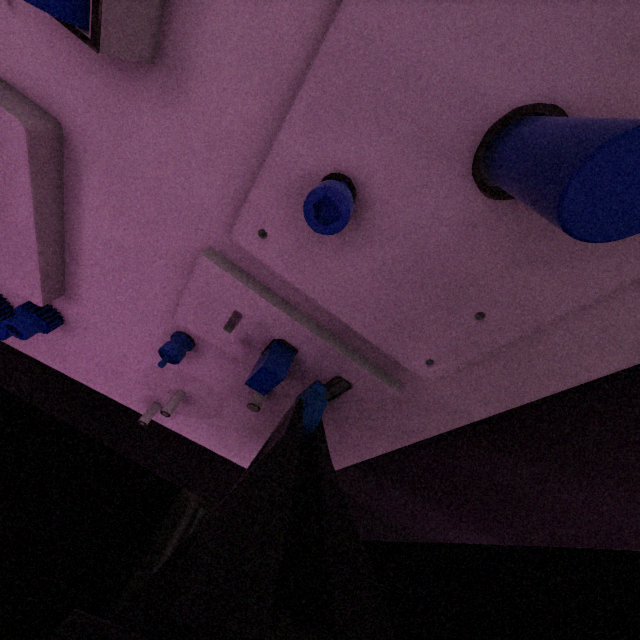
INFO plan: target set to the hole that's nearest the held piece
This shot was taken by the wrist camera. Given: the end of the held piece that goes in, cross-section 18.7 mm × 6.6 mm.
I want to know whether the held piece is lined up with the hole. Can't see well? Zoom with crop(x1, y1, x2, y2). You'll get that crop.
crop(250, 350, 370, 470)
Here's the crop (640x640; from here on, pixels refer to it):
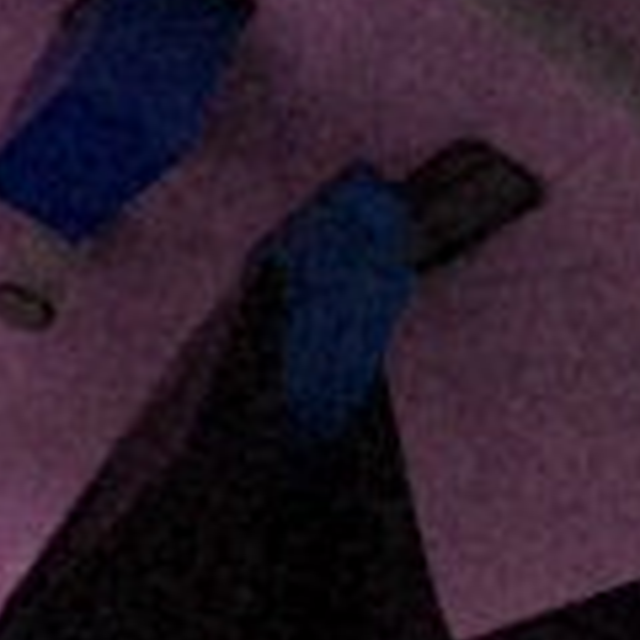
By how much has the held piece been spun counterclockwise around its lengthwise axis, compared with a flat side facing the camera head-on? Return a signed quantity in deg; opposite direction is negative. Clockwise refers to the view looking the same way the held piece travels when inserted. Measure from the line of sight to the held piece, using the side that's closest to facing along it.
-27.5
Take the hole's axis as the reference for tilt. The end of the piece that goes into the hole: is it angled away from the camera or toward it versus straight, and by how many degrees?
Away from the camera, 8.2°
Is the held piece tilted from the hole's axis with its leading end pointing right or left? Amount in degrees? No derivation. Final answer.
1.5° left
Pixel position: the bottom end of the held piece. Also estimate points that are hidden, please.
(327, 220)
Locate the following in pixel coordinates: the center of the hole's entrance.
(443, 209)
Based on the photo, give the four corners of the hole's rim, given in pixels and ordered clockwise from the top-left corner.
(354, 227), (472, 146), (538, 190), (417, 267)
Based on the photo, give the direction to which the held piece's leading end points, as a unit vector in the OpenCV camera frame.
[0.17, -0.50, 0.85]
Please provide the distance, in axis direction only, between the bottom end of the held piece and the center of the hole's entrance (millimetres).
5.2
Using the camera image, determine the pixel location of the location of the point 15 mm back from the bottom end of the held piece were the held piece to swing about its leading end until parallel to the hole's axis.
(288, 350)
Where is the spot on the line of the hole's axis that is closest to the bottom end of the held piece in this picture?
(434, 251)
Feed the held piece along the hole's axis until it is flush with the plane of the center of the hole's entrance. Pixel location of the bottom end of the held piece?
(339, 180)
